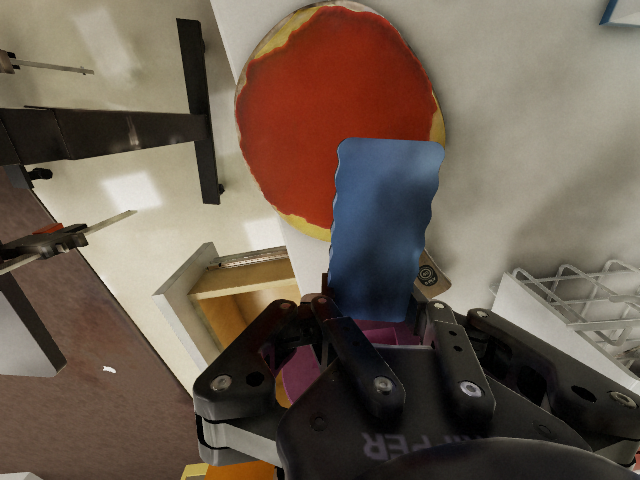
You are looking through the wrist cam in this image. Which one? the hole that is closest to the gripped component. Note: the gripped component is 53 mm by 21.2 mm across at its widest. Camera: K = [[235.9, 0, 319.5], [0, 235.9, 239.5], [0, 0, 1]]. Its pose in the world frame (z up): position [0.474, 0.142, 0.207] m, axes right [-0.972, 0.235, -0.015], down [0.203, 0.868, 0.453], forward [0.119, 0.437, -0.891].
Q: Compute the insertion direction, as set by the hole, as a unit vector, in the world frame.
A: [0.00, 1.00, 0.00]

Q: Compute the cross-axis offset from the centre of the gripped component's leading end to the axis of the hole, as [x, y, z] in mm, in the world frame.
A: [11.0, 0.0, 14.9]

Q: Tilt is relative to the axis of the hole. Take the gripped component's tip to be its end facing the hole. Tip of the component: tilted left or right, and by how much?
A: Left by 17°

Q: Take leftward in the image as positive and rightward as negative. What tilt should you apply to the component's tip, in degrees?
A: -17°

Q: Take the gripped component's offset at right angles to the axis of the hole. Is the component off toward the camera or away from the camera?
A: away from the camera

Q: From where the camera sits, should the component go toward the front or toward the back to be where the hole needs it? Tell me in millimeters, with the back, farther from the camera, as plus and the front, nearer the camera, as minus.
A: -14.4 mm

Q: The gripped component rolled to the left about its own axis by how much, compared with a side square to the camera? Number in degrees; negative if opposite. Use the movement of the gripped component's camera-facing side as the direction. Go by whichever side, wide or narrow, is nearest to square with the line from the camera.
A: -12

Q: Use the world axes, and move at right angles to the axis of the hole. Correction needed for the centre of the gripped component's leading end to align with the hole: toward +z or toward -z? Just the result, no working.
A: +z

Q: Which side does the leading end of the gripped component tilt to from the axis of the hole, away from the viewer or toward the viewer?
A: Toward

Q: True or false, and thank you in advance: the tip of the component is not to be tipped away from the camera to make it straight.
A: False

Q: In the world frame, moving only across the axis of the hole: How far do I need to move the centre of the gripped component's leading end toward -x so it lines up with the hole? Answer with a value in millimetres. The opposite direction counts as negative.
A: -11.0

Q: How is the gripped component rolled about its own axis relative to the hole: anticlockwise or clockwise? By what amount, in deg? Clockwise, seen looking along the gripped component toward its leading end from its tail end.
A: 1° anticlockwise

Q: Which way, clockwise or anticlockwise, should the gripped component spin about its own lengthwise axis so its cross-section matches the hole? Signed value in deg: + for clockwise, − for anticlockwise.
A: 1
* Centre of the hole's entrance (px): [354, 346]
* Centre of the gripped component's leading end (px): [364, 310]
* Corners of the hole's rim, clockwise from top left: [314, 336], [394, 327], [403, 359], [311, 368]
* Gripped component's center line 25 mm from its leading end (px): [368, 278]
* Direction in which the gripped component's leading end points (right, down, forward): [-0.05, 0.93, 0.36]
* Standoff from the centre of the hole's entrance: 15.5 mm
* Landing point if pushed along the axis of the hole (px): [367, 326]
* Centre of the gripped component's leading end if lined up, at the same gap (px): [350, 330]
